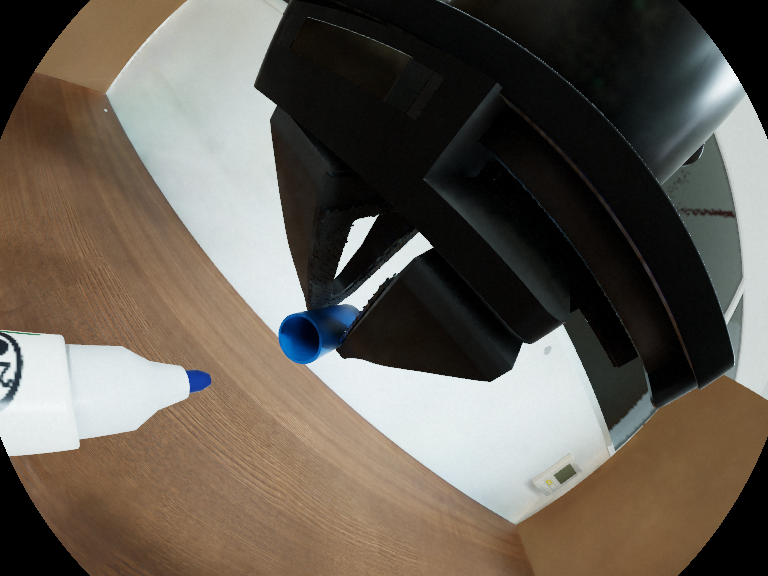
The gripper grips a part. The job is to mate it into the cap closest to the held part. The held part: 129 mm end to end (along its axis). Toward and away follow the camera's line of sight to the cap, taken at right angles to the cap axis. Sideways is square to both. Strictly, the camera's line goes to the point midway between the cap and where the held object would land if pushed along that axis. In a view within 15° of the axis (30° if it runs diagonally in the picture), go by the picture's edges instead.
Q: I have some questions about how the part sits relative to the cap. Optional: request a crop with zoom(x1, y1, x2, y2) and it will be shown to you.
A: zoom(70, 190, 410, 530)
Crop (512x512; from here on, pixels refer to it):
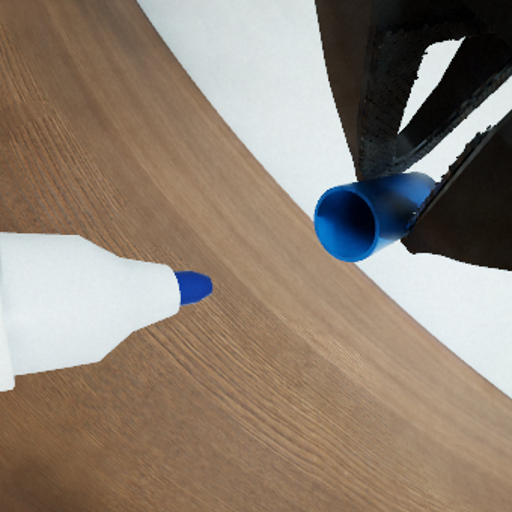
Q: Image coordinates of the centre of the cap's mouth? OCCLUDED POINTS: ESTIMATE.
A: [345, 224]
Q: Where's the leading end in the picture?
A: [211, 284]
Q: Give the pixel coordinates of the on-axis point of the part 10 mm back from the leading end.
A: [142, 292]
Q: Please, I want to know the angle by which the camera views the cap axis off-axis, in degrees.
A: 34
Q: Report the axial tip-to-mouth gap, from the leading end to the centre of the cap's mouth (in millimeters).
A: 36
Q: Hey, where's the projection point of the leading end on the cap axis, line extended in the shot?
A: [203, 275]
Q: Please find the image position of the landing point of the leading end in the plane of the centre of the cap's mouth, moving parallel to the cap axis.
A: [351, 230]
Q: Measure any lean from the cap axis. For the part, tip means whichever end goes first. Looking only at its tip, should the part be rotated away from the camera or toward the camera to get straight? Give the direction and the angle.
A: Away from the camera, 3°
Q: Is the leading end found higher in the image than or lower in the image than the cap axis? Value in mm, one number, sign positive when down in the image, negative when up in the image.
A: 1
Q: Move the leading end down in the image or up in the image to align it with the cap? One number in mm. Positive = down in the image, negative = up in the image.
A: -1
